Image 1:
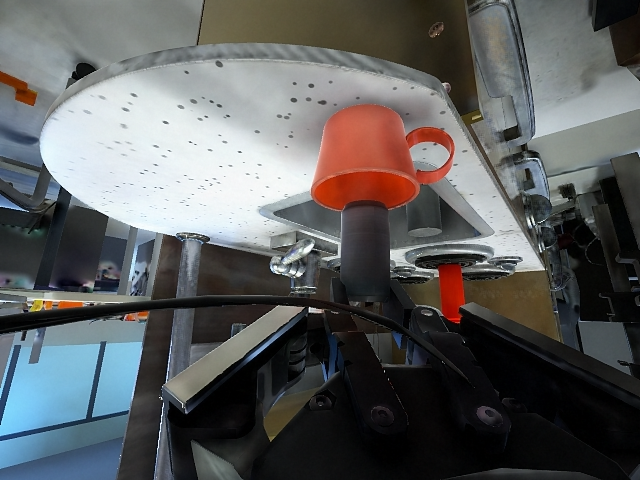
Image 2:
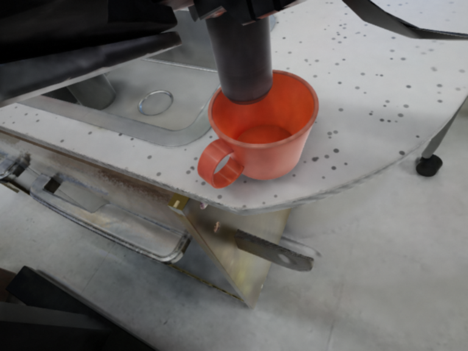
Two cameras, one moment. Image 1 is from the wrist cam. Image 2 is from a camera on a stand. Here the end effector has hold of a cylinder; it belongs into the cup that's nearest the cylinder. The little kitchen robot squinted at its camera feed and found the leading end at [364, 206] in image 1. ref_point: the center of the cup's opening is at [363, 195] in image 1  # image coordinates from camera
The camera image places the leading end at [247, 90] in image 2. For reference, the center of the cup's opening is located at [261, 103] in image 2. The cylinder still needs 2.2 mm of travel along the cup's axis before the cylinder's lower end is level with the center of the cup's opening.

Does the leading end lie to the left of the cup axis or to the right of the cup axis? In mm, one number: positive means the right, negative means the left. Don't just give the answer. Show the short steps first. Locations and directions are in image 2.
Leading end at [247, 90], cup at [261, 103]
Gap along the axis ≈ 2.2 mm
Pushed straight in, it lands at [248, 93]
Its miss has a component of 12.3 px to the left
Scale that way ≈ 1.87 px/mm
Offset = 12.3 / 1.87 = 6.6 mm
Final answer: -6.6

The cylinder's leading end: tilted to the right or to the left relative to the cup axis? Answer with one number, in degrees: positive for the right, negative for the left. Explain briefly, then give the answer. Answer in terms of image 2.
Leading end at [247, 90]
30 mm back along its center line: [239, 35]
If it were straight, that would be at [241, 37]
The difference has a component of 1.1 px to the left
At about 2.22 px/mm, that's 1.1 / 2.22 = 0.5 mm
Its rear end leans asin(0.5 / 30) = 1° that way, so its leading end points to the right
Final answer: +1

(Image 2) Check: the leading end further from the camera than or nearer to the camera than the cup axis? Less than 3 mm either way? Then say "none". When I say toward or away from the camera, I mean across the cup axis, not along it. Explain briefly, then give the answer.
Image 2: leading end at [247, 90], cup at [261, 103]
Image 1: leading end at [364, 206], cup at [363, 195]
Let g be the gap along the axis, d the offset away from image 2's camera, and s the offset to the right in image 2
s ≈ -6.6 mm
In image 2 it looks 7.7 mm out along the axis: 0.74 g + 0.67 d + 0.02 s = 7.7
In image 1 it looks 0.5 mm across the axis (right is positive): -0.54 d - 0.84 s = 0.5
Solving: g = 2.1 mm, d = 9.3 mm
Final answer: Further

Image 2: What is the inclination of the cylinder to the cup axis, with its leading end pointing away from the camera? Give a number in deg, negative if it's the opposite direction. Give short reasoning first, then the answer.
Leading end at [247, 90]
30 mm back along its center line: [239, 35]
If it were straight, that would be at [241, 37]
The difference has a component of 1.8 px further from the camera
At about 1.23 px/mm, that's 1.8 / 1.23 = 1.5 mm
Its rear end leans asin(1.5 / 30) = 3° that way, so its leading end points nearer to the camera
Final answer: -3
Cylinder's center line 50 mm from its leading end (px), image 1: [365, 294]
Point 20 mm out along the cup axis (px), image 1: [364, 230]
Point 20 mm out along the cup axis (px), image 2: [259, 71]
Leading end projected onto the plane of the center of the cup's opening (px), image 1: [364, 203]
